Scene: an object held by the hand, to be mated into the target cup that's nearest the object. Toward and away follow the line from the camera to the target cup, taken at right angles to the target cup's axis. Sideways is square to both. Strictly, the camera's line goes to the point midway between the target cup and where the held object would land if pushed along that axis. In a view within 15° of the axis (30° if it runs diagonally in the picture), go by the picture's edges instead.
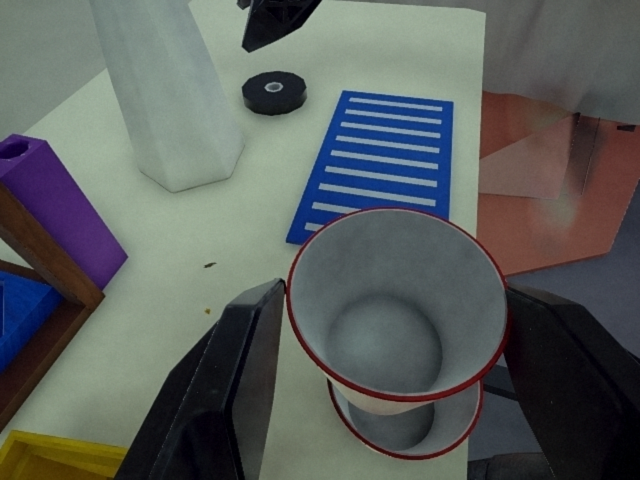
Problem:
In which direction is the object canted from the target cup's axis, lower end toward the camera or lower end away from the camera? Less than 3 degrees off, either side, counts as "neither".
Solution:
neither
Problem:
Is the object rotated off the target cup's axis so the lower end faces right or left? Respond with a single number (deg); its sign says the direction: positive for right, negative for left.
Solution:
1
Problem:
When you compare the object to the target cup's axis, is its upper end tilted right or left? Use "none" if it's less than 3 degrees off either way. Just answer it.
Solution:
none
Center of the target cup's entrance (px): x=403, y=372
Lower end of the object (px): x=380, y=361
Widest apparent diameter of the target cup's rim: 155 px
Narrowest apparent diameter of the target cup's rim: 135 px
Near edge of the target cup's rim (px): x=379, y=446
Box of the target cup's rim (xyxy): [331, 308, 476, 453]
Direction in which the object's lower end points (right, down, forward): [0.06, 0.62, 0.78]
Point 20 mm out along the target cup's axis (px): x=412, y=349
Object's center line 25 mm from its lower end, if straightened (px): x=389, y=329
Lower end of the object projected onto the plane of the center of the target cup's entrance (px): x=379, y=365
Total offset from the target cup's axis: 8.4 mm
